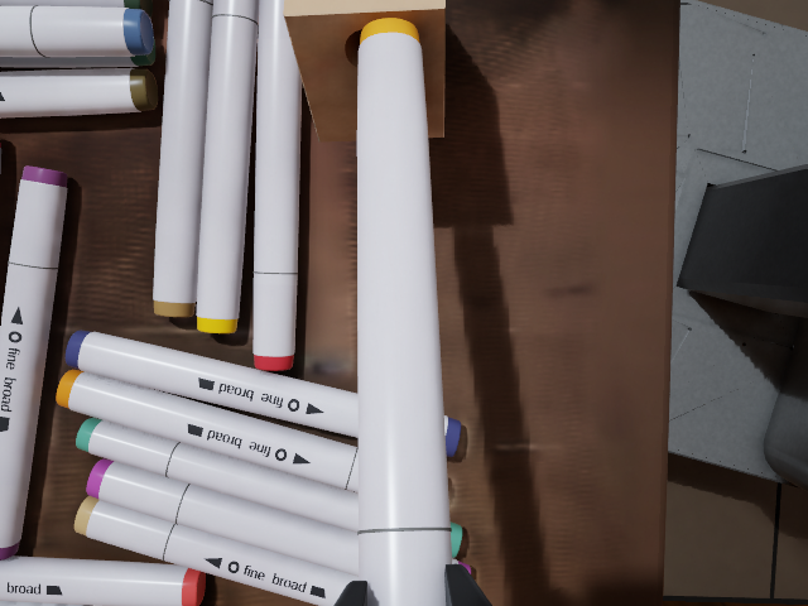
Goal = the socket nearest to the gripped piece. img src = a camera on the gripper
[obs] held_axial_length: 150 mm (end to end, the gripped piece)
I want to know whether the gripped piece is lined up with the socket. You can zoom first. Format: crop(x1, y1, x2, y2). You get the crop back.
crop(210, 0, 520, 310)
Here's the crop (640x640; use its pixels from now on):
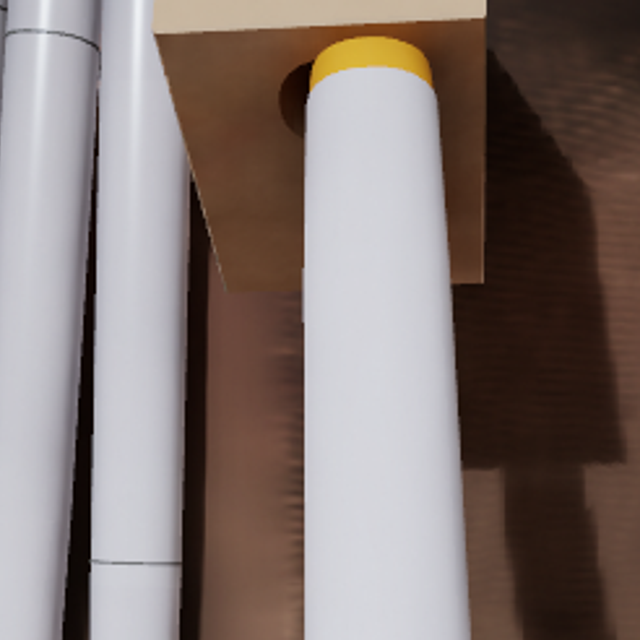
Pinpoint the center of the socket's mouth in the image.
[348, 104]
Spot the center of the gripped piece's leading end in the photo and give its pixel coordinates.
[371, 74]
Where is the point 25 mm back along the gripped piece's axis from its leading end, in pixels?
[375, 245]
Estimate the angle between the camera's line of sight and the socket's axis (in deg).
45
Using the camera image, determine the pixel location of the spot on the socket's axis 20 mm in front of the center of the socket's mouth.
[346, 235]
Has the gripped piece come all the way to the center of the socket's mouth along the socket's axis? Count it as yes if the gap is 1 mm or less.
Yes
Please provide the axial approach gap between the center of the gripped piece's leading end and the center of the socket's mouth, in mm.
0.7
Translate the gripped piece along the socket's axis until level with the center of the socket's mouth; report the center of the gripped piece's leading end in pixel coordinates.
[371, 70]
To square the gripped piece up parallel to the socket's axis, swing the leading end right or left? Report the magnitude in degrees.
1° right
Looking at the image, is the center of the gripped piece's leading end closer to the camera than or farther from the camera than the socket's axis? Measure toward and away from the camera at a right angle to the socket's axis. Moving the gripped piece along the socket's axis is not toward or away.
Closer
